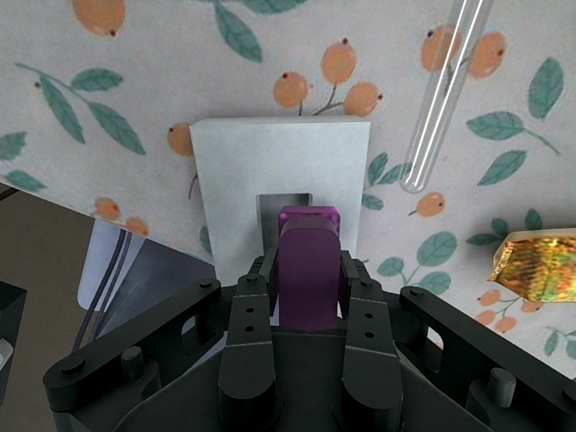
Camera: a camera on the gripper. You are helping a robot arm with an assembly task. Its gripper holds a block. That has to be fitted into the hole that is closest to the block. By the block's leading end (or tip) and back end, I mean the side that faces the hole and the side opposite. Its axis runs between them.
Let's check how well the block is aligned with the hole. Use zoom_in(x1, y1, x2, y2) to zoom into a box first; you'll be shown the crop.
zoom_in(220, 170, 450, 400)
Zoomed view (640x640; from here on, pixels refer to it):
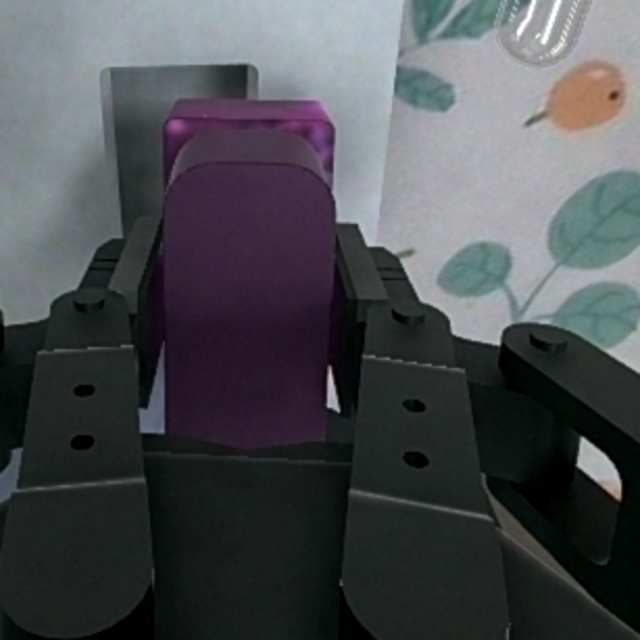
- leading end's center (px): (244, 239)
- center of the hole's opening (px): (182, 194)
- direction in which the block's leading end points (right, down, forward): [0.07, -0.24, 0.97]
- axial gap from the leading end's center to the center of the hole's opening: 1.45 cm
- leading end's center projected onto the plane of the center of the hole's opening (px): (239, 204)
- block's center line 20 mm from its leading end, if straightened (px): (253, 299)
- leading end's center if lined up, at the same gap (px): (183, 229)
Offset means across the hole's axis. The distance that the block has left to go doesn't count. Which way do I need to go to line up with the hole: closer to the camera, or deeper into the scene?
Closer to the camera.
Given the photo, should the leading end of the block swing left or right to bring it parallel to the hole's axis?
left
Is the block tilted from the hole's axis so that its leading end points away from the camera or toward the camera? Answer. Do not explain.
away
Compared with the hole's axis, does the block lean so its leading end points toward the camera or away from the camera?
away
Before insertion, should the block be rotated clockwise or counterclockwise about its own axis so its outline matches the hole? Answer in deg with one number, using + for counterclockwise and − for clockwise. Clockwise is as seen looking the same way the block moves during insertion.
0.9
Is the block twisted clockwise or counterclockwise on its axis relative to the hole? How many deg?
clockwise, 0.9°
